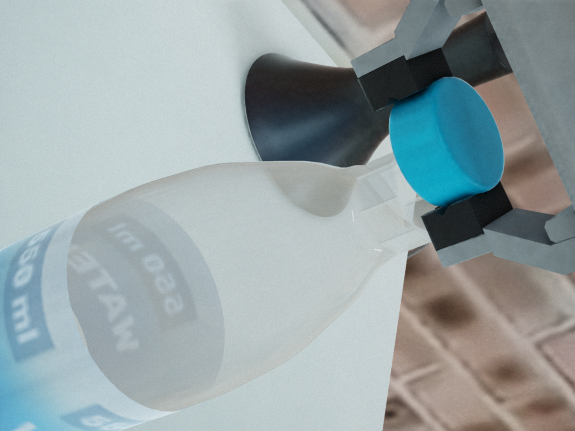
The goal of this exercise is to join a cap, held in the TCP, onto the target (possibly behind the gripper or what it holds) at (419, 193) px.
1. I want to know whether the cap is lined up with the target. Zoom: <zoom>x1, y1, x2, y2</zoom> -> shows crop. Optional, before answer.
<zoom>250, 10, 560, 320</zoom>
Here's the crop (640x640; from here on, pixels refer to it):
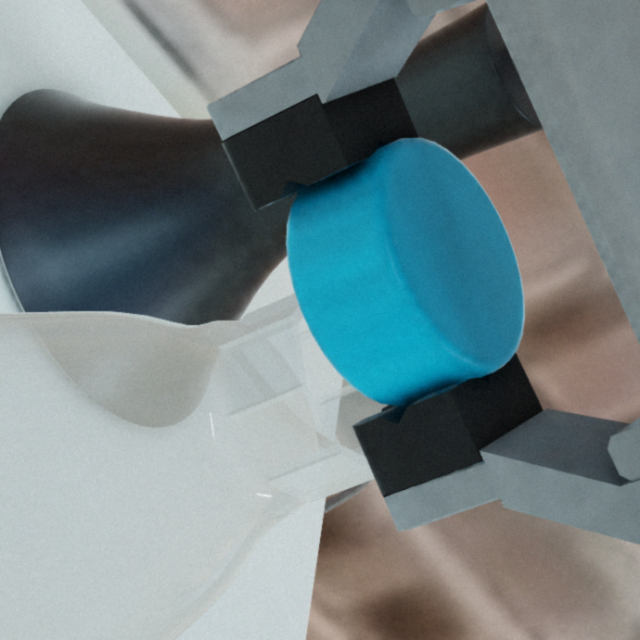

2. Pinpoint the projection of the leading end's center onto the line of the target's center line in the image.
(382, 365)

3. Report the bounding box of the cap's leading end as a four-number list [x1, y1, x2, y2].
[282, 179, 431, 408]

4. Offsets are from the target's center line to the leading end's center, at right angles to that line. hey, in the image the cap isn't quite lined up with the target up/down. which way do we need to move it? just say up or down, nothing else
down

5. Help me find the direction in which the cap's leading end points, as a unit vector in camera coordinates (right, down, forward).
[-0.73, 0.31, 0.60]

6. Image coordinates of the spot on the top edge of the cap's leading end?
(311, 179)

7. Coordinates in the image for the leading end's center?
(359, 292)

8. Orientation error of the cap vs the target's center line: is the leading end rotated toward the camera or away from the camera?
Away

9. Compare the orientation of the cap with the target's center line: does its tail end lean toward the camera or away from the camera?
Toward

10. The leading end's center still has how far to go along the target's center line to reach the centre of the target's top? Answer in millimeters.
5.0 mm

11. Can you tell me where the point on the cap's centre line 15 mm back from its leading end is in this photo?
(456, 250)

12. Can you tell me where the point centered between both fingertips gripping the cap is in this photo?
(318, 310)

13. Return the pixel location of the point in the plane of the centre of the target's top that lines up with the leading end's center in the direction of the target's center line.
(326, 306)

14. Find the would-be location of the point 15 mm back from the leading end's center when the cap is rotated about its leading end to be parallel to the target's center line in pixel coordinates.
(461, 249)

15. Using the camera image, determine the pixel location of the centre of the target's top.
(349, 378)
